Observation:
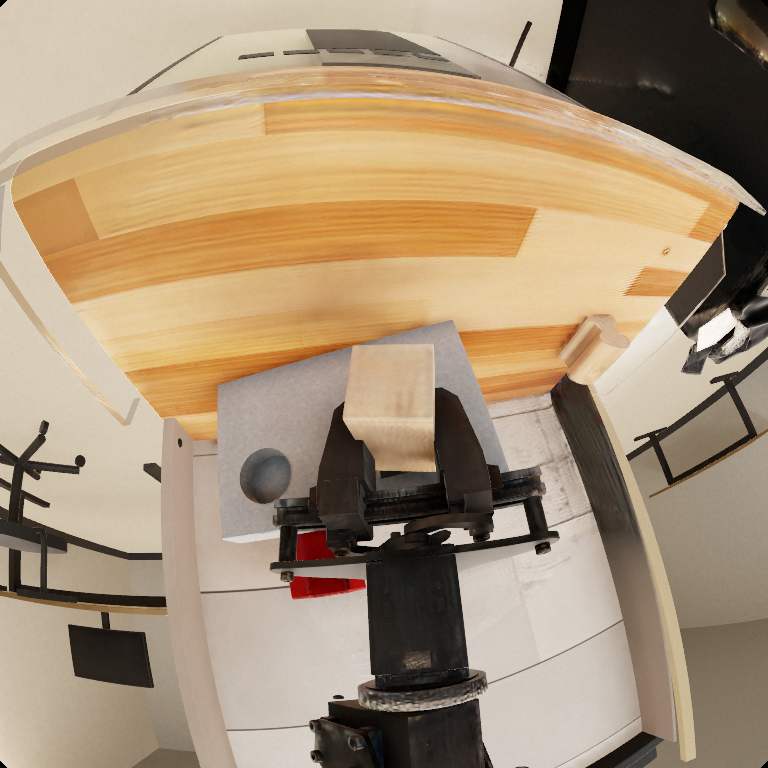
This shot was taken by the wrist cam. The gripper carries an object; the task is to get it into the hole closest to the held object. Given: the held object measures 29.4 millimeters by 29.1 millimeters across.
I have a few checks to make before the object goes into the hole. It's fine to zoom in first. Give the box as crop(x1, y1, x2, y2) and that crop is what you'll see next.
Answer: crop(320, 350, 510, 540)
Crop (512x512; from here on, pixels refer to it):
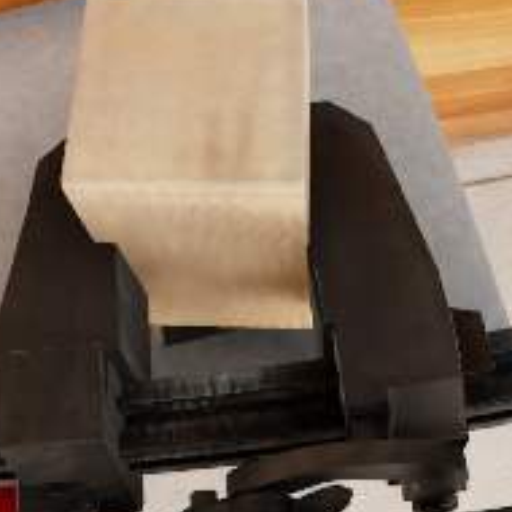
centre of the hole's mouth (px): (221, 248)
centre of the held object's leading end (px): (232, 248)
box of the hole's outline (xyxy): [124, 152, 325, 349]
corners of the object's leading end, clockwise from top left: (158, 172), (315, 173), (312, 329), (144, 325)
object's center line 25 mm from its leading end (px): (218, 193)
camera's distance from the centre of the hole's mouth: 18.2 cm
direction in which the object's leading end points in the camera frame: [0.14, 0.48, 0.86]
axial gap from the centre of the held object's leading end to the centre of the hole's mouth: 3.1 mm
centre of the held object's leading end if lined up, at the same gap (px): (219, 243)
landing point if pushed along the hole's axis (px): (234, 254)
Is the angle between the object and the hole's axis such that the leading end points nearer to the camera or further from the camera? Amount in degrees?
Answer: 0°
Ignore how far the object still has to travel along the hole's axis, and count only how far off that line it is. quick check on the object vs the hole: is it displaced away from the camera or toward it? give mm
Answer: toward the camera, 1.8 mm
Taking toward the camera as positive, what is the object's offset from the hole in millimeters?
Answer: 1.8 mm
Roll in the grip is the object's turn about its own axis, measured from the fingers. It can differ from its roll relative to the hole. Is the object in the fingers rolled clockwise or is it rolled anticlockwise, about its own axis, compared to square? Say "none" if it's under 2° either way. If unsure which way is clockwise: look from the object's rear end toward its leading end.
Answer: clockwise
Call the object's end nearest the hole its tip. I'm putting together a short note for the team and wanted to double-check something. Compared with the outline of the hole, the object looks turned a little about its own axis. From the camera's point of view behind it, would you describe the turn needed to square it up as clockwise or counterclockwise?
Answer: Counterclockwise
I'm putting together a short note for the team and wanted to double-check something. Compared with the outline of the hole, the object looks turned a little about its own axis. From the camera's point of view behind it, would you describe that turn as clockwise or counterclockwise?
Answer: Clockwise
